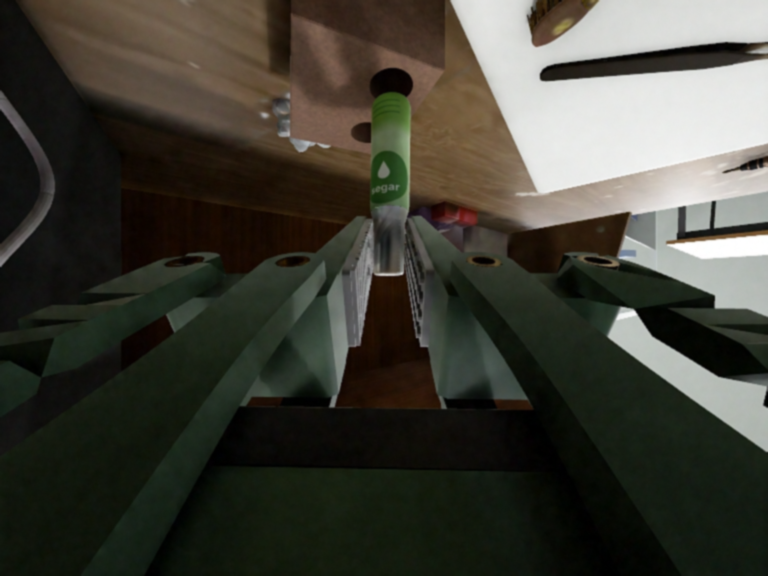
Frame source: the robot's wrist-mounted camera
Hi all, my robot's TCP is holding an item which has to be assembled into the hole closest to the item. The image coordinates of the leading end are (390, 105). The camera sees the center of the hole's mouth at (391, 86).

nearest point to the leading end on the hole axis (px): (390, 101)
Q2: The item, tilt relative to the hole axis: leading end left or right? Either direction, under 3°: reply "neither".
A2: neither
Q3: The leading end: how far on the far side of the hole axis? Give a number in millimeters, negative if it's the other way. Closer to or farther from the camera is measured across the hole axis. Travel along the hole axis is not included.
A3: 3
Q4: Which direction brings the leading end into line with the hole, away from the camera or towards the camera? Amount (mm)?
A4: towards, 3 mm
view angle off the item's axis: 53°
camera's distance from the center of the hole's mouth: 15.5 cm
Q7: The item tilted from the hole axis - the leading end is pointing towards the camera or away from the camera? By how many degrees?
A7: away, 1°
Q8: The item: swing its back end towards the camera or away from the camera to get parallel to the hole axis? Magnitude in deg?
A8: away, 1°
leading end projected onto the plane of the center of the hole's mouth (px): (390, 91)
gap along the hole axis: 7 mm
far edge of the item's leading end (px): (390, 119)
